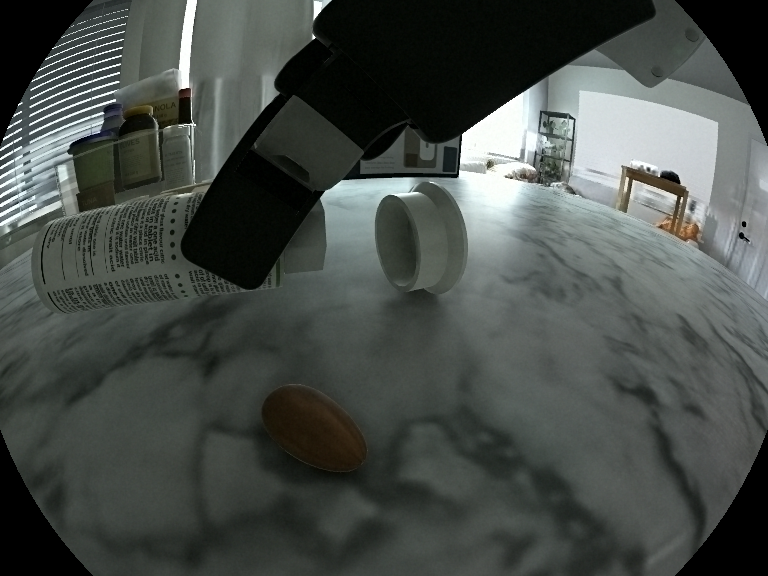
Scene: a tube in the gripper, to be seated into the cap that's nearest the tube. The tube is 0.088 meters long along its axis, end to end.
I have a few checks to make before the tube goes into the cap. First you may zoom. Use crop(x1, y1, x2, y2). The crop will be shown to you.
crop(30, 0, 500, 470)
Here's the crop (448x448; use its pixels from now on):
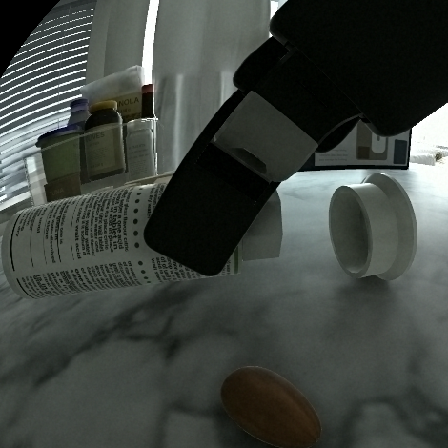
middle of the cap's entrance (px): (347, 232)
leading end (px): (273, 221)
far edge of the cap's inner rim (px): (331, 233)
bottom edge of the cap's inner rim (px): (353, 273)
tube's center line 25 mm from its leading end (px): (192, 228)
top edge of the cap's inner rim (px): (341, 191)
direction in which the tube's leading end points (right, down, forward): [0.90, -0.11, 0.43]
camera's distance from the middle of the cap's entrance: 8.2 cm
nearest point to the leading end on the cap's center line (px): (283, 243)
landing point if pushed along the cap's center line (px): (332, 213)
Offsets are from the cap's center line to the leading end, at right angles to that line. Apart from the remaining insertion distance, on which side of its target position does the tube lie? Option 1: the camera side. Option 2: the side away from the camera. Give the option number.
2
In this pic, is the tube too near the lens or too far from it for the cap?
Too far
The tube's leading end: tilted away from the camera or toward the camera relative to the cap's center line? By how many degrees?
3° away
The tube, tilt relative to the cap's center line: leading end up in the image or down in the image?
down
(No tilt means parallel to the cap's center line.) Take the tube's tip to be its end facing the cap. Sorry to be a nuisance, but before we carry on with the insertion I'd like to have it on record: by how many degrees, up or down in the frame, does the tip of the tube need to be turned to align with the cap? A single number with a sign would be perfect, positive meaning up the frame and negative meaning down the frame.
+6°
